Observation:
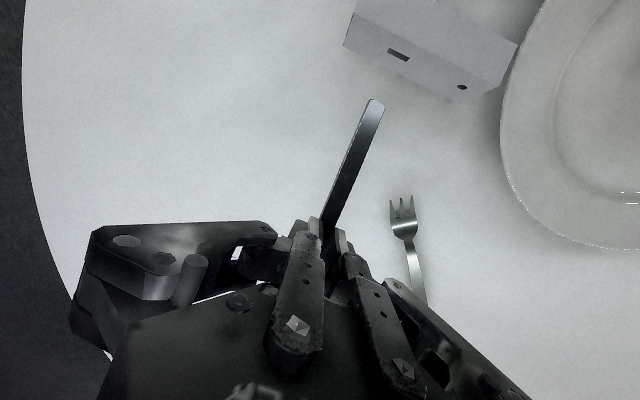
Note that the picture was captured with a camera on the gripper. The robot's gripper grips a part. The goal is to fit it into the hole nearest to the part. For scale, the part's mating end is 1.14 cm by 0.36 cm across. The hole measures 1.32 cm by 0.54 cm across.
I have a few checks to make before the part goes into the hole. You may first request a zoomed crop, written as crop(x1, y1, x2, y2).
crop(290, 10, 440, 160)
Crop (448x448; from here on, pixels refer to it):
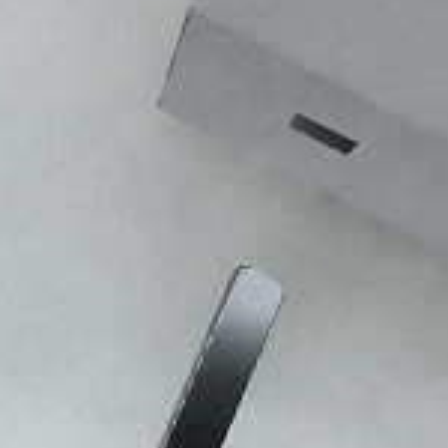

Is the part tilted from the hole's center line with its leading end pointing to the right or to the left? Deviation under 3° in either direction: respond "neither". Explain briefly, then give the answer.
Leading end at (261, 277)
30 mm back along its center line: (201, 416)
If it were straight, that would be at (200, 417)
The difference has a component of 0.4 px to the right
At about 5.04 px/mm, that's 0.4 / 5.04 = 0.1 mm
Its tail end leans asin(0.1 / 30) = 0° that way
So: neither

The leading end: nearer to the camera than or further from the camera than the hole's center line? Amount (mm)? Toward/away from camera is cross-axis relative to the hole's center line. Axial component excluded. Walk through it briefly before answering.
Leading end at (261, 277), hole at (322, 134)
Gap along the axis ≈ 27.7 mm
Pushed straight in, it lands at (318, 144)
Its miss has a component of 10.8 px further from the camera
Scale that way ≈ 2.88 px/mm
Offset = 10.8 / 2.88 = 3.8 mm
So: 3.8 mm further

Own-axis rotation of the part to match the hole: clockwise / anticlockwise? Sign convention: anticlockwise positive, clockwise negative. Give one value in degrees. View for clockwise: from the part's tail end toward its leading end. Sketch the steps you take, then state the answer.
Across its leading end, its midline runs from (238, 263) to (283, 290)
Matched to the hole, that would run from (236, 265) to (285, 289)
So it's rolled about 11° clockwise
So: 11

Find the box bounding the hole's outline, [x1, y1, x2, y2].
[287, 112, 358, 155]

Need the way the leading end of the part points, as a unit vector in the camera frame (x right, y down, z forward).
[0.40, -0.92, 0.00]

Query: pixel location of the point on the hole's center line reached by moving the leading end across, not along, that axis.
(263, 270)
